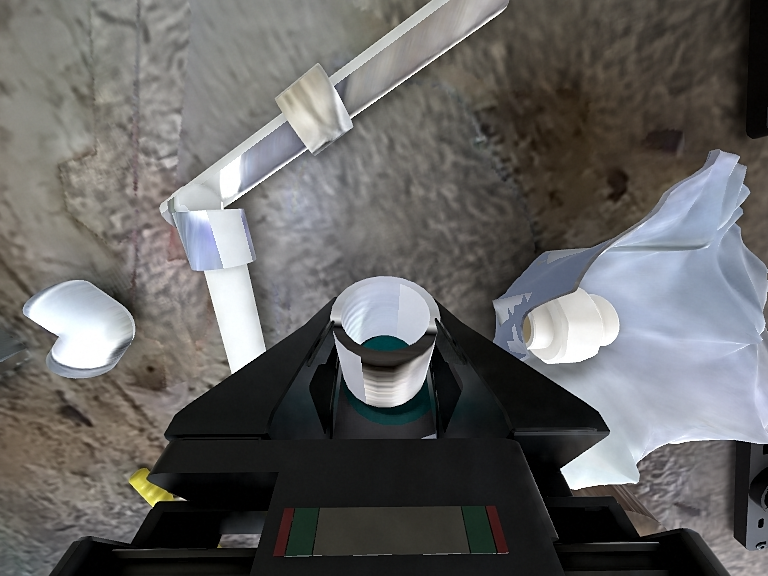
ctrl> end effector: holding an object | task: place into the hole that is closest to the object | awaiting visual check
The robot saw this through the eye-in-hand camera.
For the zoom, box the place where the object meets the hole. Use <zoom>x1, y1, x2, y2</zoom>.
<zoom>320, 270, 500, 450</zoom>
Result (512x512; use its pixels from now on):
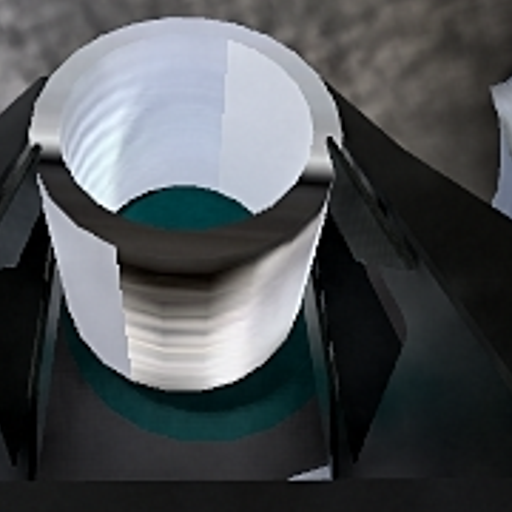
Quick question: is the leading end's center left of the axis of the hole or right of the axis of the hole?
Left
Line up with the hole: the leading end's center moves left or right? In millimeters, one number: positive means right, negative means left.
+4
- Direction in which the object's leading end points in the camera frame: [-0.01, 0.72, 0.69]
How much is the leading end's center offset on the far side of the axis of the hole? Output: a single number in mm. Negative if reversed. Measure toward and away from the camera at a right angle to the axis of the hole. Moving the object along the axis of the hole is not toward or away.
0
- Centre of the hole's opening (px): (204,283)
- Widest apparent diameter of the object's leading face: 239 px
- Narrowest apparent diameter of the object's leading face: 221 px
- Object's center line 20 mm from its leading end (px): (184,205)
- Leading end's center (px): (183,266)
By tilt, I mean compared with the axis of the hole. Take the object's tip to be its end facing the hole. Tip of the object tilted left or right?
Left
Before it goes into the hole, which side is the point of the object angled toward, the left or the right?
It's angled toward the left.
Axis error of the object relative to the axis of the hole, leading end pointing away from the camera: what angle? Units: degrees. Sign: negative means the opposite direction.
0
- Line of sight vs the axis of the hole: 27°
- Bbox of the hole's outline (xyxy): [84, 182, 325, 412]
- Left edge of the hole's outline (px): (84,292)
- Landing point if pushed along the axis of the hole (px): (185,282)
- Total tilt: 3°
